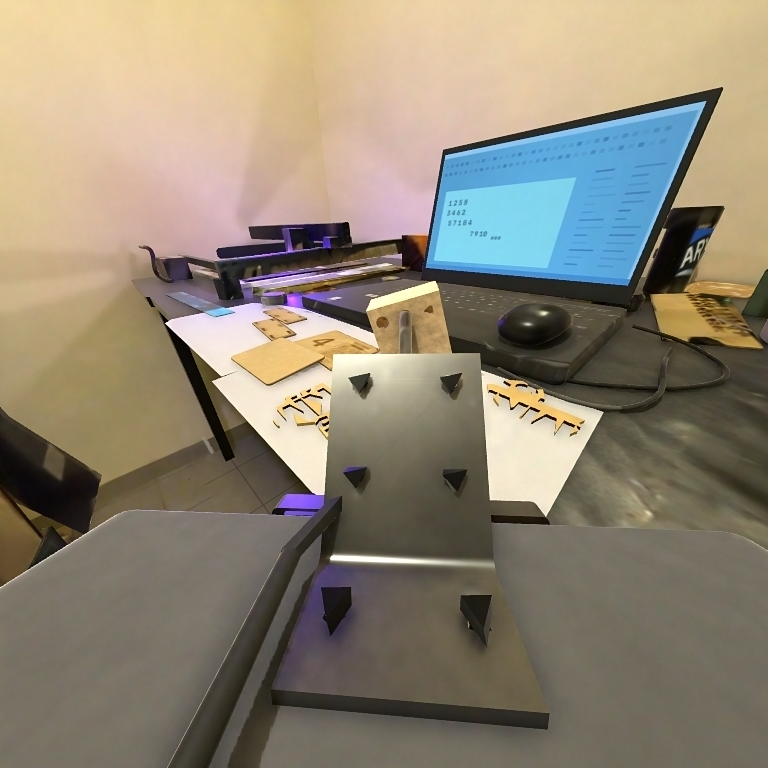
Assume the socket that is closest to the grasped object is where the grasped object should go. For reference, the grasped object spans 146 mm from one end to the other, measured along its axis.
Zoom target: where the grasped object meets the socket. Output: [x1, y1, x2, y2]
[340, 260, 440, 360]
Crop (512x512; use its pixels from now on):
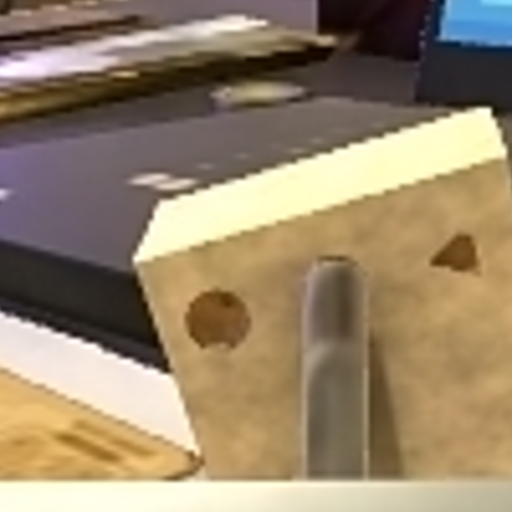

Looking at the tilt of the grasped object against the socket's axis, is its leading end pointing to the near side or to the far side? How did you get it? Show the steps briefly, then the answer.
Leading end at (335, 280)
30 mm back along its center line: (335, 459)
If it were straight, that would be at (332, 356)
The difference has a component of 114.4 px to the far side
At about 7.85 px/mm, that's 114.4 / 7.85 = 14.6 mm
Its rear end leans asin(14.6 / 30) = 29° that way, so its leading end points to the near side
Answer: near side

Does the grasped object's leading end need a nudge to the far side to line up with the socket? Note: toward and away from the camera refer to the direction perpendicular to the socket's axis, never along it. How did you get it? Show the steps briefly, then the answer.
Leading end at (335, 280), socket at (336, 288)
Gap along the axis ≈ 2.7 mm
Pushed straight in, it lands at (335, 274)
Its miss has a component of 13.8 px to the near side
Scale that way ≈ 7.25 px/mm
Offset = 13.8 / 7.25 = 1.9 mm
Answer: yes

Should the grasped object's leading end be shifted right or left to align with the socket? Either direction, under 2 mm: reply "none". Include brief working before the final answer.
Leading end at (335, 280), socket at (336, 288)
Gap along the axis ≈ 2.7 mm
Pushed straight in, it lands at (335, 274)
Its miss has a component of 1.2 px left
Scale that way ≈ 7.36 px/mm
Offset = 1.2 / 7.36 = 0.2 mm
Answer: none
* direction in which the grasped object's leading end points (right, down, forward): [0.04, -0.86, 0.51]
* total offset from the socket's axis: 1.9 mm
